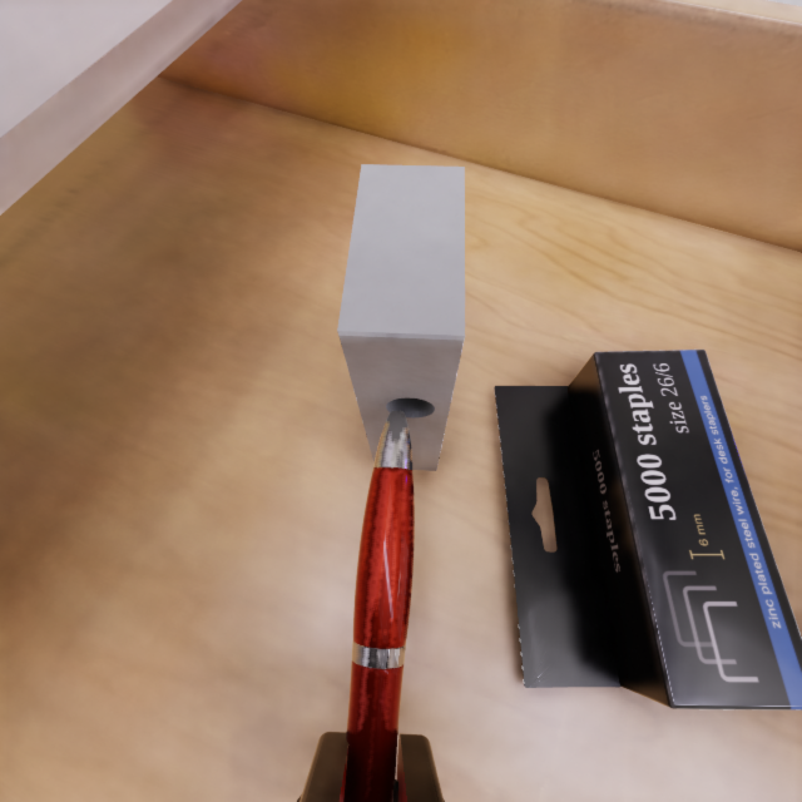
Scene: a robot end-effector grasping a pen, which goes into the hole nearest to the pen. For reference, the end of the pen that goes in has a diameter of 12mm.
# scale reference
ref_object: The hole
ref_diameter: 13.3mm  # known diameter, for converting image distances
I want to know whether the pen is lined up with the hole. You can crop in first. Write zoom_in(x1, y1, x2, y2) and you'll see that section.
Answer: zoom_in(300, 350, 530, 580)
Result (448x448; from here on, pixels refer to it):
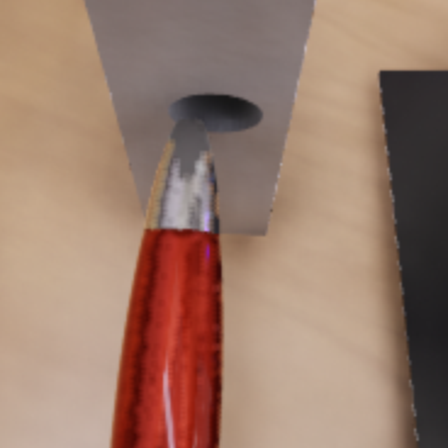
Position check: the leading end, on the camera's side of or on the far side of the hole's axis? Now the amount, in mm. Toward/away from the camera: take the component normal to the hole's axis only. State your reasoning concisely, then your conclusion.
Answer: Leading end at [190, 121], hole at [215, 114]
Gap along the axis ≈ 2.7 mm
Pushed straight in, it lands at [191, 102]
Its miss has a component of 10.1 px towards the camera
Scale that way ≈ 2.97 px/mm
Offset = 10.1 / 2.97 = 3.4 mm
Answer: Camera's side, 3.4 mm
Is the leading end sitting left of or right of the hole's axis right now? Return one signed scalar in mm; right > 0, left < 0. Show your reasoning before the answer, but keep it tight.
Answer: Leading end at [190, 121], hole at [215, 114]
Gap along the axis ≈ 2.7 mm
Pushed straight in, it lands at [191, 102]
Its miss has a component of 24.4 px left
Scale that way ≈ 7.36 px/mm
Offset = 24.4 / 7.36 = 3.3 mm
Answer: -3.3
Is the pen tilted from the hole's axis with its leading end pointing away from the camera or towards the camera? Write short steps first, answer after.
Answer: If it were straight, the pen would be seen about 67° from end-on
It's seen about 74° from end-on
Its rear end leans 74 - 67 = 7° away from the camera, so its leading end points towards the camera
Answer: Towards
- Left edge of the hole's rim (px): [167, 111]
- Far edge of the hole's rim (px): [213, 132]
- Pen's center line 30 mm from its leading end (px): [172, 357]
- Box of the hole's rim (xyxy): [167, 94, 263, 132]
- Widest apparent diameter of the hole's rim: 95 px
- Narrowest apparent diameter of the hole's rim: 39 px
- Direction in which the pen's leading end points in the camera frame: [0.07, -0.95, 0.30]
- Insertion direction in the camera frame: [0.06, -0.91, 0.41]
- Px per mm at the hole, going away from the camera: 2.9
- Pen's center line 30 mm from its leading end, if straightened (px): [174, 356]
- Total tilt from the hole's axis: 7°
